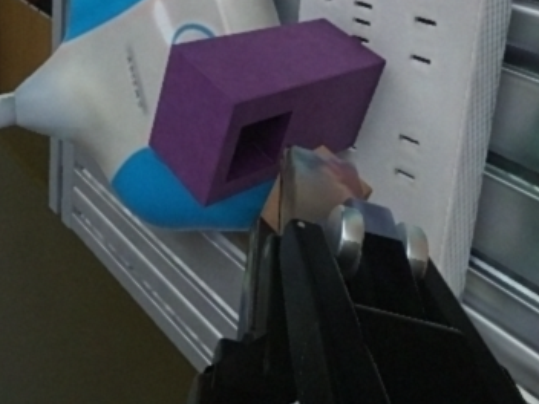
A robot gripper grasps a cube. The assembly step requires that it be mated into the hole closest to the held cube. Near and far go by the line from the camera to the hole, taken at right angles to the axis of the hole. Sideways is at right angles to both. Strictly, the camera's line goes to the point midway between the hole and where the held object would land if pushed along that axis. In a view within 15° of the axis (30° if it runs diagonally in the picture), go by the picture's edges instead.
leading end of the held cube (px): (291, 179)
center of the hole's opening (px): (259, 146)
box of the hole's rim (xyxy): [224, 110, 293, 183]
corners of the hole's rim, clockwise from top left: (241, 126), (293, 110), (275, 163), (224, 183)
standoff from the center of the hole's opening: 12 mm
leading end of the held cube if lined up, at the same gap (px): (287, 172)
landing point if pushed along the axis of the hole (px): (264, 152)
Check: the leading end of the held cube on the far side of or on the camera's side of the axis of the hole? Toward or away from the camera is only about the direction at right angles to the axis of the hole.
far side
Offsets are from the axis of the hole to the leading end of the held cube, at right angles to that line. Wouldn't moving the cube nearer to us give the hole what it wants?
Yes
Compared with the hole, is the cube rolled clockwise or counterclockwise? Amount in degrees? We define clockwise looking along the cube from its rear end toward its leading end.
0°
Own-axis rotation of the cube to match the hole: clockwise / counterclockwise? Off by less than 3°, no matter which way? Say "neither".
neither
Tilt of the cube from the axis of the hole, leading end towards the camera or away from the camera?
towards
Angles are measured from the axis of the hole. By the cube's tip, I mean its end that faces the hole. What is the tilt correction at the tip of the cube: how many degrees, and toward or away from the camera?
8° away from the camera
